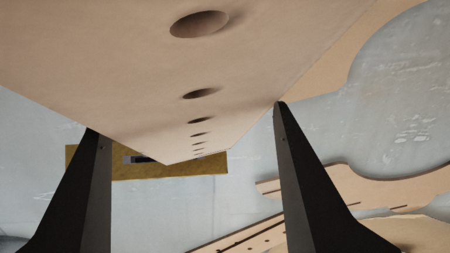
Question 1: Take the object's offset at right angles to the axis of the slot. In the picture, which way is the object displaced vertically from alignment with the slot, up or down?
Up
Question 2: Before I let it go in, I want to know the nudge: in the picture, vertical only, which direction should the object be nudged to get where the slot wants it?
Down
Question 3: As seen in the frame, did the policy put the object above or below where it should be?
Above
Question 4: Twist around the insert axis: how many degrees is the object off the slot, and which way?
11°, counterclockwise
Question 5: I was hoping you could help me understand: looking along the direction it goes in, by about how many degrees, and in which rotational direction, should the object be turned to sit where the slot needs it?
11° clockwise
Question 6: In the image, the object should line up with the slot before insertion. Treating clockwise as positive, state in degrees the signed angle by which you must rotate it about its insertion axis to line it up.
+11°
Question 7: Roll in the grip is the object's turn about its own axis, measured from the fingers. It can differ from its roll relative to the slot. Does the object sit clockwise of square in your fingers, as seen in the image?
No
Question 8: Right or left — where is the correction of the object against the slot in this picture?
Left
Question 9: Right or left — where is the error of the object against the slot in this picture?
Right
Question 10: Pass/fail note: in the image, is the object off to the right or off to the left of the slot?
Off to the right
